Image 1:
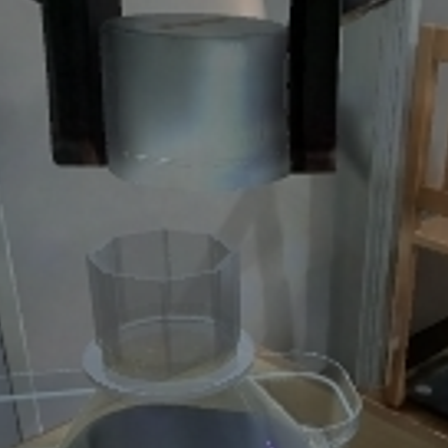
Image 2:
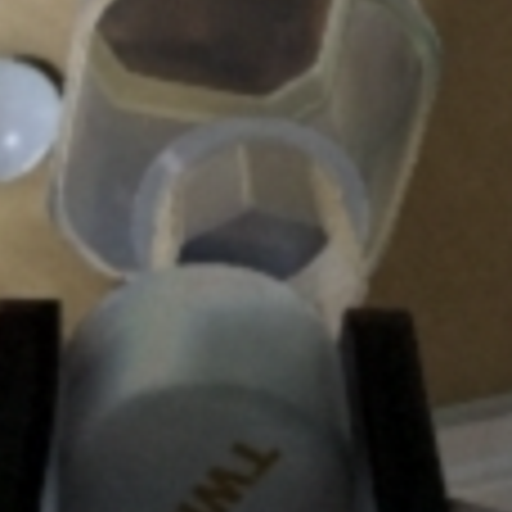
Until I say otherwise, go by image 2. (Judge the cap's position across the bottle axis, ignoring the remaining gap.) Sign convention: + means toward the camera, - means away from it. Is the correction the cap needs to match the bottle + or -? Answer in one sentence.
The correction is +.
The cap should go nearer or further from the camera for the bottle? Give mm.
Nearer, 2.5 mm.
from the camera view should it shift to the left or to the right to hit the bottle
to the right
